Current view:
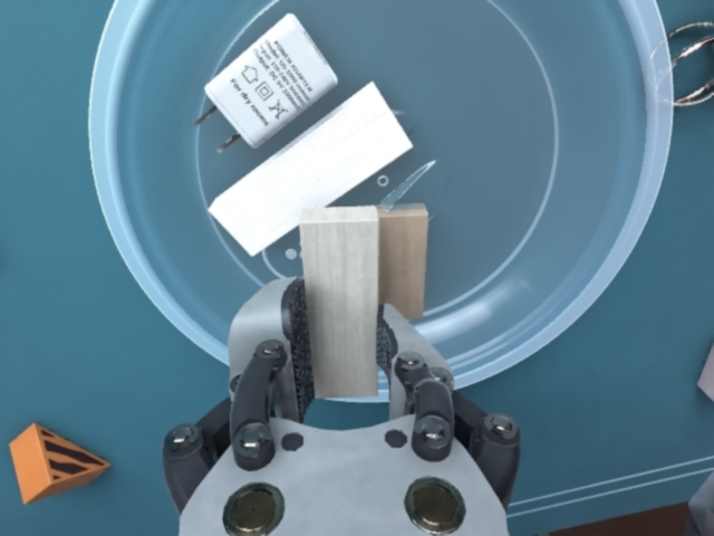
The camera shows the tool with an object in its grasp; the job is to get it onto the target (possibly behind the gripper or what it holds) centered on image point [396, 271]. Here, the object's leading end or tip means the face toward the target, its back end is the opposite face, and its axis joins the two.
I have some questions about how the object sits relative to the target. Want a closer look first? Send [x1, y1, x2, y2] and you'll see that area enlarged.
[180, 160, 440, 420]
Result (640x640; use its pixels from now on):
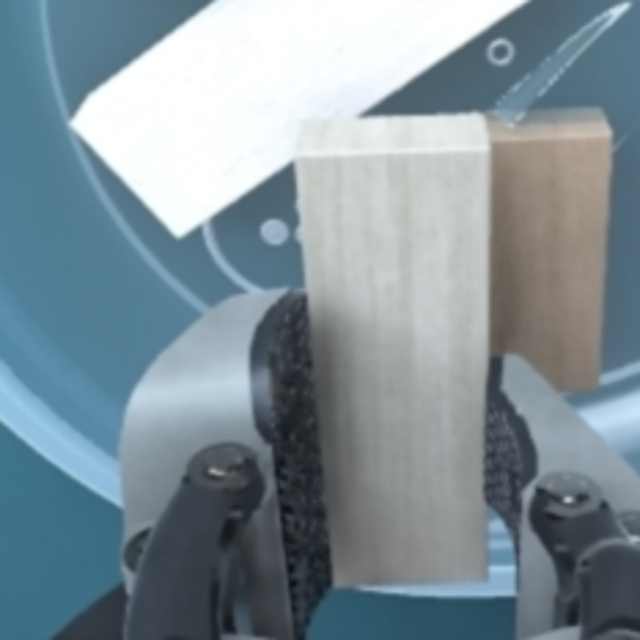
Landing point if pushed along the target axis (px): [401, 288]
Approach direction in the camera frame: [-0.04, -0.50, 0.87]
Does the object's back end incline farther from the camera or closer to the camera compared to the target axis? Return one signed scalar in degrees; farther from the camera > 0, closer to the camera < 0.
-1
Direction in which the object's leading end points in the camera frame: [-0.03, -0.49, 0.87]
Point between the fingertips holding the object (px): [402, 380]
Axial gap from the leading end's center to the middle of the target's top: 21.2 mm
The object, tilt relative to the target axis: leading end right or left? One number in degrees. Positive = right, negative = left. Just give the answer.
0
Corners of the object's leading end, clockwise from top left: [300, 117], [484, 112], [482, 530], [336, 535]
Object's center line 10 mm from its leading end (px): [402, 379]
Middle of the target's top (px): [534, 275]
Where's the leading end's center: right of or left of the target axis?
Left
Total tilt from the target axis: 1 degree
